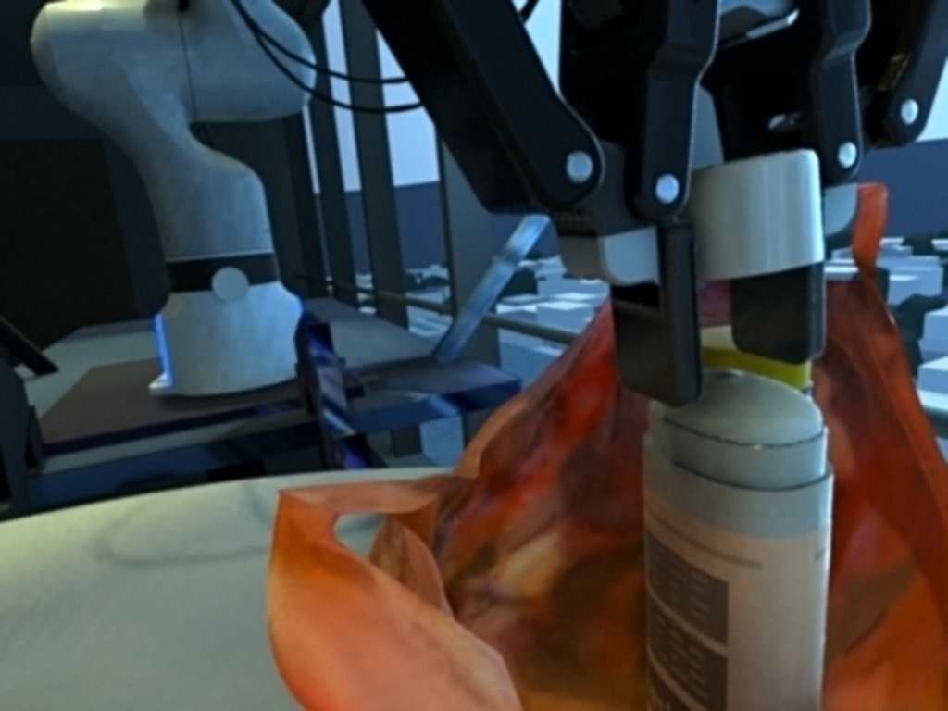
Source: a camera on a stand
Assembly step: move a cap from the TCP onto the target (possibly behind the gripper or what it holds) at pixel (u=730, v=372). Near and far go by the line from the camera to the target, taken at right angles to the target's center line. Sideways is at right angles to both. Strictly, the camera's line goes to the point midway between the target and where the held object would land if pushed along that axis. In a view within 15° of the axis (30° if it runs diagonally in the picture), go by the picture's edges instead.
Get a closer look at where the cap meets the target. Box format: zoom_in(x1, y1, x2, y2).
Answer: zoom_in(550, 60, 920, 430)
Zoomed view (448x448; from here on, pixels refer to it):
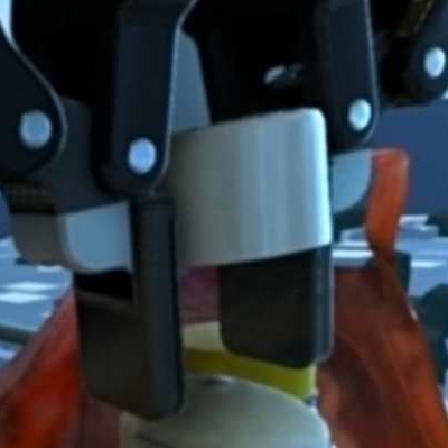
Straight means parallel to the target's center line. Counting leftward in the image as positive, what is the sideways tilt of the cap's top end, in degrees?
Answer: 5°
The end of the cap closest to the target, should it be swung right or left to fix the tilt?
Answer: It should be swung left.
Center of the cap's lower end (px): (197, 253)
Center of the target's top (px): (218, 379)
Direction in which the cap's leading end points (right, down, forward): [0.17, 0.97, 0.18]
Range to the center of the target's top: 14.5 cm
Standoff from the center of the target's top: 23.8 mm
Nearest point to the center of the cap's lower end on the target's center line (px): (219, 252)
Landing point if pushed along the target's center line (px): (197, 379)
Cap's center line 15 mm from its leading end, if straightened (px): (198, 169)
